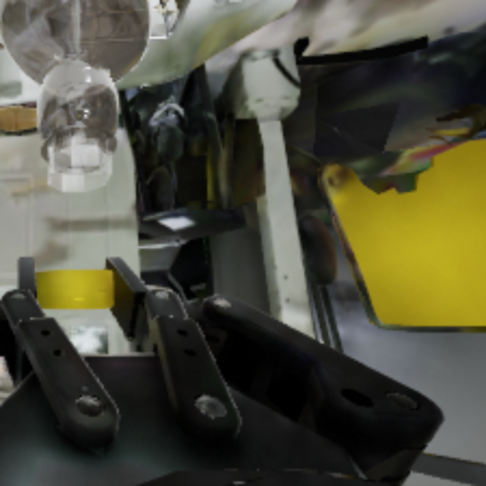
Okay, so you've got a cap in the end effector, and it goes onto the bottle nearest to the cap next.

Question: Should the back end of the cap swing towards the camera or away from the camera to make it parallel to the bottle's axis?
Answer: Towards
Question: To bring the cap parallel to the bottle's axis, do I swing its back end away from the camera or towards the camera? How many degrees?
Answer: 9 degrees towards
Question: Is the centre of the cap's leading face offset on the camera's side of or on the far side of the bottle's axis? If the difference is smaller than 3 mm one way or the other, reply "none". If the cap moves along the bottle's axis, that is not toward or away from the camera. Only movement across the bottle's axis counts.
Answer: Far side
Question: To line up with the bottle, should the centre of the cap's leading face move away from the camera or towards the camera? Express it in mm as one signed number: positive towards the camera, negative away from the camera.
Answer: +7.8
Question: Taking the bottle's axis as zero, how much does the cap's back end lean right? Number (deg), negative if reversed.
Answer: +1
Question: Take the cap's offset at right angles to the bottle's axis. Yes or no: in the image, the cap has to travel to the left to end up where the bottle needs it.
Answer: No
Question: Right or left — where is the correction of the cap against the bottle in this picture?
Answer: Right
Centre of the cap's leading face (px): x=73, y=271
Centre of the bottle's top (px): x=78, y=179
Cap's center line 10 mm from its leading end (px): x=73, y=294
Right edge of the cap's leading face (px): x=113, y=270
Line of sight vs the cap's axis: 87 degrees
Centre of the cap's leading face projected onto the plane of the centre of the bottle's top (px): x=72, y=187
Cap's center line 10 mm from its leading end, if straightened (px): x=73, y=293
